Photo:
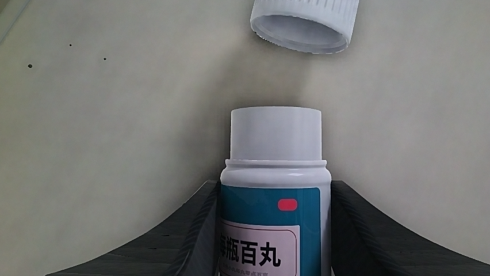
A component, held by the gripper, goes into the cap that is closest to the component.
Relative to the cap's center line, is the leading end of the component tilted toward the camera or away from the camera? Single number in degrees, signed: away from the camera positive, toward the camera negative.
1

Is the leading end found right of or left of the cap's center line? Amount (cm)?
Left, 0.15 cm

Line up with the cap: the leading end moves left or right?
Right

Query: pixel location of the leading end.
[276, 112]

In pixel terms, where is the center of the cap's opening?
[298, 36]

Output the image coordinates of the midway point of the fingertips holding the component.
[274, 204]

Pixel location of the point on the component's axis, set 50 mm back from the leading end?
[275, 266]

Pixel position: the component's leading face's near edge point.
[277, 106]

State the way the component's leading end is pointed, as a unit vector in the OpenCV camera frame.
[0.01, -0.99, 0.13]

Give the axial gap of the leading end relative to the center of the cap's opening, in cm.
2.80 cm

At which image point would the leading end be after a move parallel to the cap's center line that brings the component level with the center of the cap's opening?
[294, 35]
